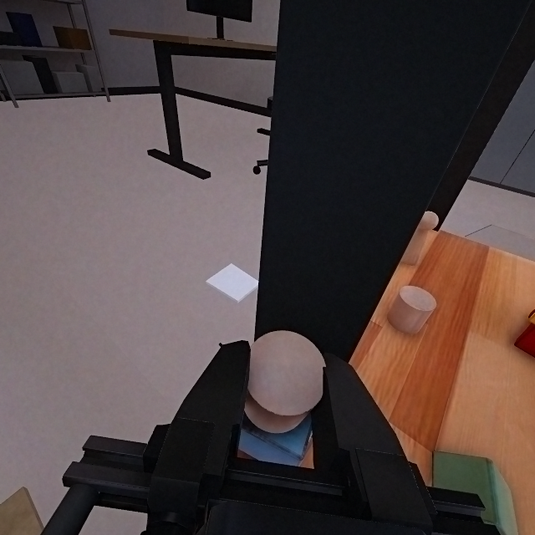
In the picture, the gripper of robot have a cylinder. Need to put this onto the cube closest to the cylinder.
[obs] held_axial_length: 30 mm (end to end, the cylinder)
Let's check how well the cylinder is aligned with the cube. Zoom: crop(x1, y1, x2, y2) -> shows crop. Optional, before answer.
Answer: crop(190, 300, 400, 510)
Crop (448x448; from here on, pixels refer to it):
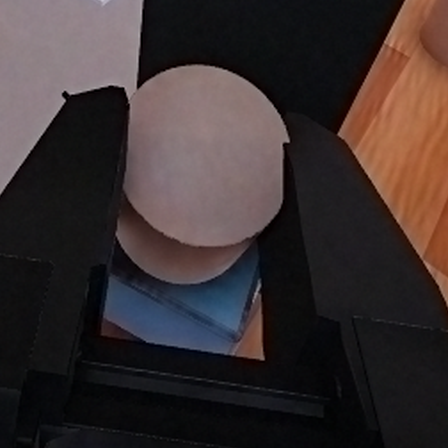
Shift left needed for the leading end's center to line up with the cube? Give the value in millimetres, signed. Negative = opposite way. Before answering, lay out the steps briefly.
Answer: Leading end at [182, 200], cube at [195, 231]
Gap along the axis ≈ 10.3 mm
Pushed straight on, it lands at [177, 223]
Its miss has a component of 19.6 px left
Scale that way ≈ 4.78 px/mm
Offset = 19.6 / 4.78 = 4.1 mm
=> -4.1
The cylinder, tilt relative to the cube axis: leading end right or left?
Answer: Left
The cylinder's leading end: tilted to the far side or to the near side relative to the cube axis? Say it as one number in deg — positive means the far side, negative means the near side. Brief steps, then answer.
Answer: If it were straight, the cylinder would be seen about 26° from end-on
It's seen about 17° from end-on
Its upper end leans 26 - 17 = 9° to the near side, so its leading end points to the far side
=> 9
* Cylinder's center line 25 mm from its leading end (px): [200, 156]
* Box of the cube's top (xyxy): [97, 142, 283, 344]
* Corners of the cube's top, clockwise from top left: [160, 142], [283, 199], [241, 344], [97, 266]
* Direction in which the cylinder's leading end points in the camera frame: [-0.10, 0.65, 0.76]
